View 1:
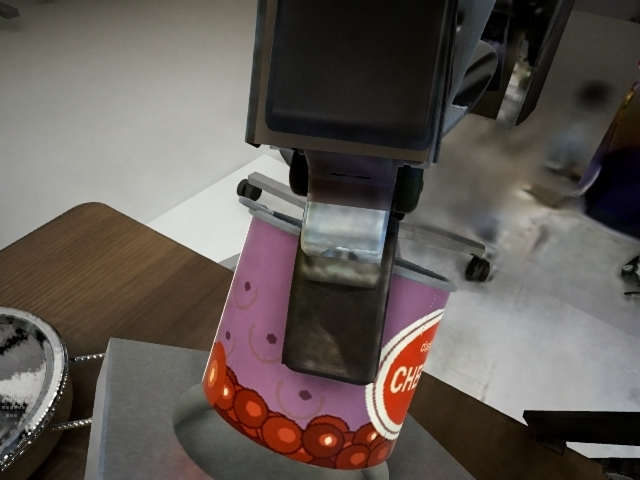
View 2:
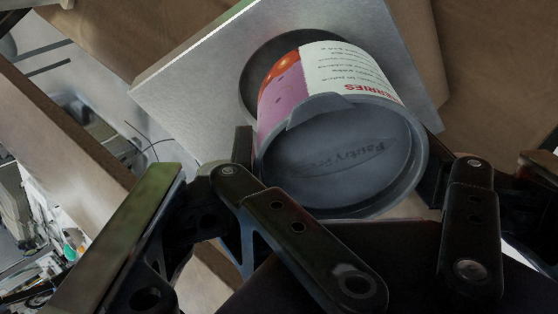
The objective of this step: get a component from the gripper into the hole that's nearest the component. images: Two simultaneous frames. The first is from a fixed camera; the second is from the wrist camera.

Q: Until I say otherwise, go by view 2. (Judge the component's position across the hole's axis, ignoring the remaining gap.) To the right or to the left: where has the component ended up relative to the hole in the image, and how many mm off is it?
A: To the right, 7 mm

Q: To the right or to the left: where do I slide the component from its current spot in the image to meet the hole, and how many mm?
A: To the left, 7 mm

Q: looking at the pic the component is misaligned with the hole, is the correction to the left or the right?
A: to the left

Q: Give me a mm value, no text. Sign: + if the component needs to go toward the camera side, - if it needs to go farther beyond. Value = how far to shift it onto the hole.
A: 3

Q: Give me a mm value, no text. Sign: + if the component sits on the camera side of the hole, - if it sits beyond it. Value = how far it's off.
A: -3

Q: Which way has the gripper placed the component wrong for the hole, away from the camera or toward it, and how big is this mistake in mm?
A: Away from the camera, 3 mm.

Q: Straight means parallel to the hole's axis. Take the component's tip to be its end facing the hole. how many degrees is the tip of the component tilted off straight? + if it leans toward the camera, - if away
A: +3°
